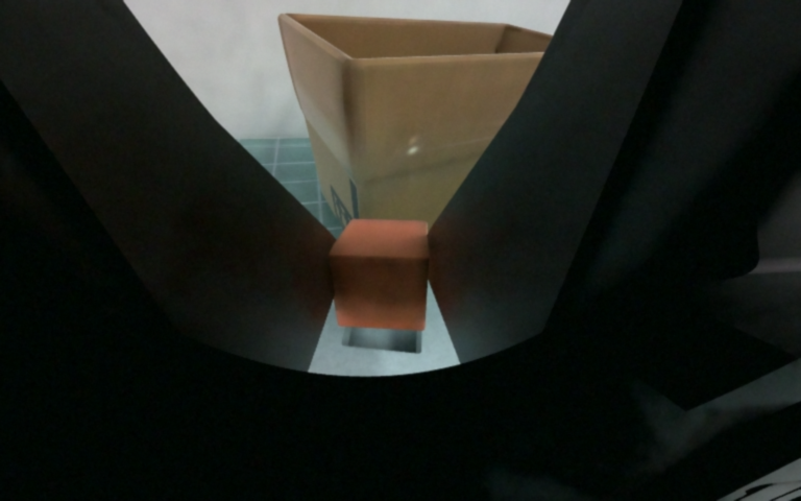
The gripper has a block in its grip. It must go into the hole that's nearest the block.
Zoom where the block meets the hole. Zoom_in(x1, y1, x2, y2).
zoom_in(250, 180, 470, 400)
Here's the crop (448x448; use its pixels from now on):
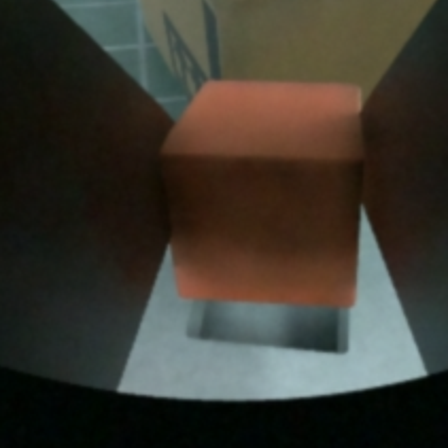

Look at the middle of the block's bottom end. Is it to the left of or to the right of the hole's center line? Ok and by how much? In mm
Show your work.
Lower end at [276, 246], hole at [276, 270]
Gap along the axis ≈ 12.6 mm
Pushed straight in, it lands at [274, 270]
Its miss has a component of 1.3 px left
Scale that way ≈ 3.99 px/mm
Offset = 1.3 / 3.99 = 0.3 mm
So: 0.3 mm left

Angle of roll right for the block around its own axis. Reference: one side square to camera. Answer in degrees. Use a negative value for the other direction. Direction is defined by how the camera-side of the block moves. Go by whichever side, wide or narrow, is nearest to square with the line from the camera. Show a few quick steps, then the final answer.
Across its lower end, its midline runs from [200, 242] to [354, 250]
Square to the camera, that would run from [198, 251] to [353, 242]
So it's rolled about 9° left
So: -9

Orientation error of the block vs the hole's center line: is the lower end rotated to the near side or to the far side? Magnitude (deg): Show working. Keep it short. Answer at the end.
If it were straight, the block would be seen about 28° from end-on
It's seen about 49° from end-on
Its top leans 49 - 28 = 21° to the far side, so its lower end points to the near side
So: 21 deg to the near side

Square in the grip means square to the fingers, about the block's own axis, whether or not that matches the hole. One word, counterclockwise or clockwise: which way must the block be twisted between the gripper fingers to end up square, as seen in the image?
counterclockwise

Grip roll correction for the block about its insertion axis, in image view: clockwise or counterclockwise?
counterclockwise

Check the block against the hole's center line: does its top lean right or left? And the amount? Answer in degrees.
5 deg left

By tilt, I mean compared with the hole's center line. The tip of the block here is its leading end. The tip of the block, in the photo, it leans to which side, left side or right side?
right
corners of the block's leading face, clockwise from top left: [218, 199], [353, 205], [355, 310], [176, 300]
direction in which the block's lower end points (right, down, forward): [0.00, 0.88, 0.48]
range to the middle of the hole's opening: 12.4 cm
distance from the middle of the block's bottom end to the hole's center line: 0.4 mm
